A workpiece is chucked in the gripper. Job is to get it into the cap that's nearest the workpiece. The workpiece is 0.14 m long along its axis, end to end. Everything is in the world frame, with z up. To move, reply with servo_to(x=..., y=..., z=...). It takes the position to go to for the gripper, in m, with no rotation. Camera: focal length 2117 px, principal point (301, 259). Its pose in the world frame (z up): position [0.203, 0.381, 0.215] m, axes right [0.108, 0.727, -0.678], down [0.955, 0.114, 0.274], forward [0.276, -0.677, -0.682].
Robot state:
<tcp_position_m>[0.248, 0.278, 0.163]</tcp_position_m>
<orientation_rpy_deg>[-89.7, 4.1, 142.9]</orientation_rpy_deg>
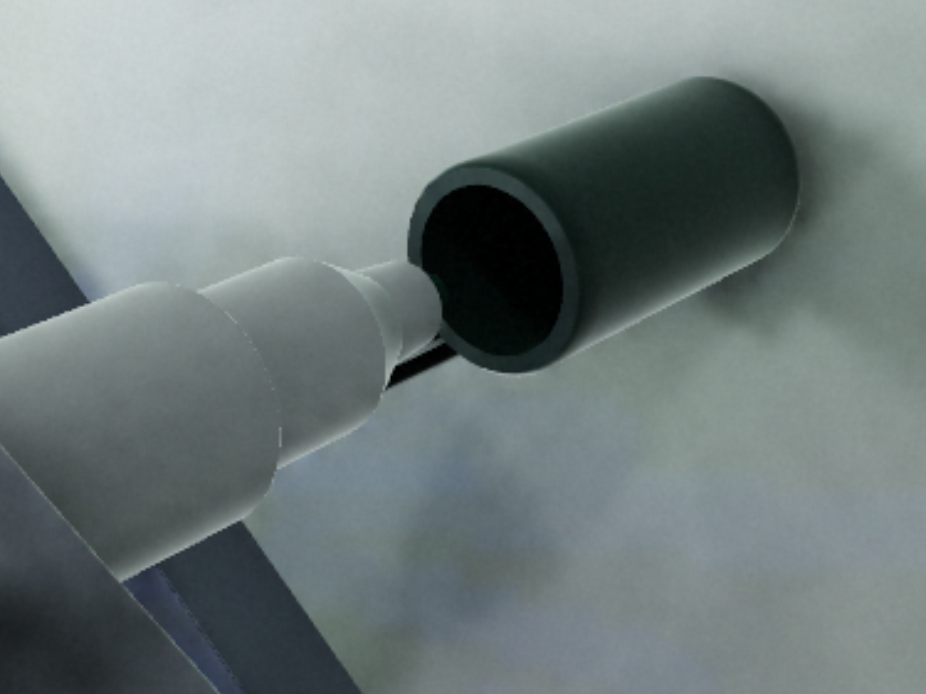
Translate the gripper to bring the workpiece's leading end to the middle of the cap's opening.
servo_to(x=0.247, y=0.282, z=0.161)
